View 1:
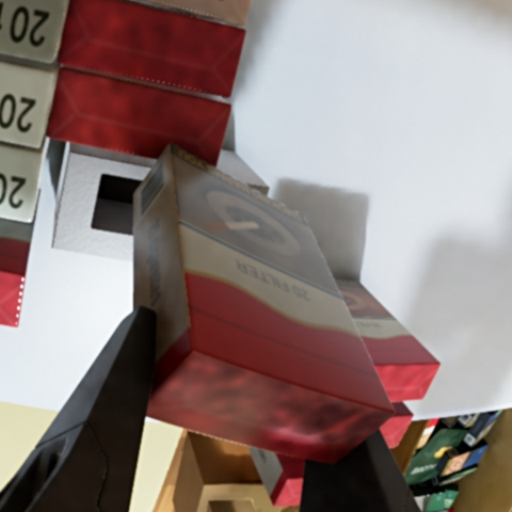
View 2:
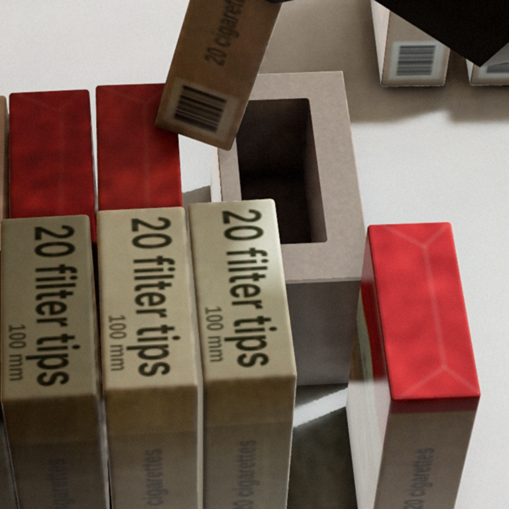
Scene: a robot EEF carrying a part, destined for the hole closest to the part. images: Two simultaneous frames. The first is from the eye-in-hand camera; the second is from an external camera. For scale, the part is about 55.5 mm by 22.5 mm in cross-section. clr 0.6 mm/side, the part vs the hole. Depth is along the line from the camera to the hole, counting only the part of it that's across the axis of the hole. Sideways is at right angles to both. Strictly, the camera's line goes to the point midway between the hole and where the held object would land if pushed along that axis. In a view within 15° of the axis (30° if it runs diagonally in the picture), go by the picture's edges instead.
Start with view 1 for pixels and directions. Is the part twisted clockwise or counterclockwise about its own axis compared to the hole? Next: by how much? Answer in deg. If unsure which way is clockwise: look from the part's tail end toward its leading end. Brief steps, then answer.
Across its leading end, its midline runs from (202, 229) to (241, 180)
Matched to the hole, that would run from (212, 232) to (231, 177)
So it's rolled about 18° clockwise
So: 18° clockwise
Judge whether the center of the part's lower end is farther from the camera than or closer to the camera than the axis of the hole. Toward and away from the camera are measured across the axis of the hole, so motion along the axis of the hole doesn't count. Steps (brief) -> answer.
View 1: leading end at (221, 205), hole at (166, 213)
View 2: leading end at (216, 69), hole at (278, 169)
Let g be the gap along the axis, d the offset away from view 1's camera, and s the offset to the right in view 1
s ≈ 19.0 mm
In view 1 it looks 4.5 mm out along the axis: 0.41 g + 0.91 d - 0.1 s = 4.5
In view 2 it looks 27.3 mm out along the axis: 0.65 g + 0.55 d + 0.52 s = 27.3
Solving: g = 33.7 mm, d = -8.1 mm
So: Closer
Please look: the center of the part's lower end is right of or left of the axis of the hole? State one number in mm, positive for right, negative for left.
19.0
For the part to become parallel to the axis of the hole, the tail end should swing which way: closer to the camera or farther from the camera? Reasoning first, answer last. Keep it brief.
If it were straight, the part would be seen about 26° from end-on
It's seen about 33° from end-on
Its tail end leans 33 - 26 = 7° farther from the camera, so its leading end points closer to the camera
So: Closer
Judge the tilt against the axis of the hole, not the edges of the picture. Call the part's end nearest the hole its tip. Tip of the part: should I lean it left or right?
Left.
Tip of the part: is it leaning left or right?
Right.
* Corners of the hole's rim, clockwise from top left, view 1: (101, 172), (240, 196), (226, 249), (89, 228)
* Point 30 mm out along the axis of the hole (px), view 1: (179, 246)
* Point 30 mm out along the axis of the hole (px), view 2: (282, 100)
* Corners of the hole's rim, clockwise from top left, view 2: (232, 100), (309, 97), (327, 242), (245, 246)
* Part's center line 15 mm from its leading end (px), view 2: (227, 34)
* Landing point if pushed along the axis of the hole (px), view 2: (215, 146)
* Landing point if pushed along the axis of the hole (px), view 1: (200, 175)
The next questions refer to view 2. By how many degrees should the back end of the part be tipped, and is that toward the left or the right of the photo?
12°, toward the left.
